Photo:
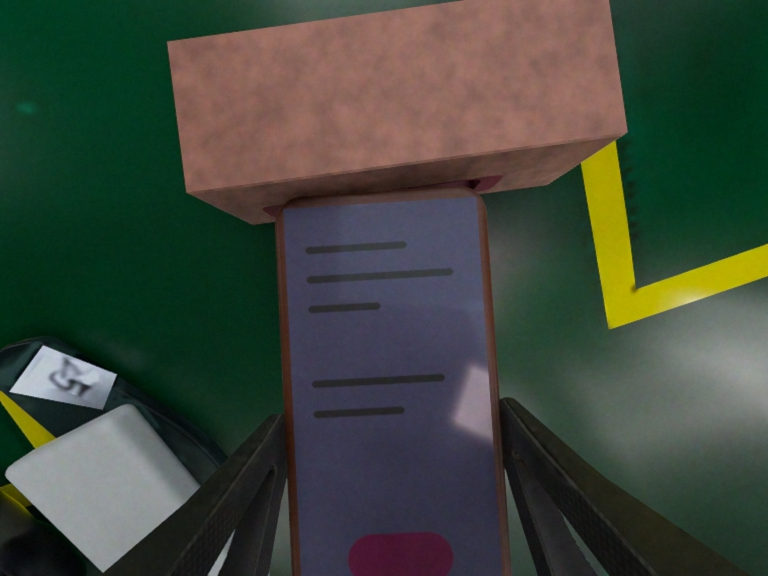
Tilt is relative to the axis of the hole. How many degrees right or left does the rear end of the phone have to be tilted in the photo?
4° right.

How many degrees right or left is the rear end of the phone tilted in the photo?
4° left.

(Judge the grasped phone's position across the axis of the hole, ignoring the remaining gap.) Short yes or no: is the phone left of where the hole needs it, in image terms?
Yes

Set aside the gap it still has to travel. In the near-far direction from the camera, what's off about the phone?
It's too near the camera.
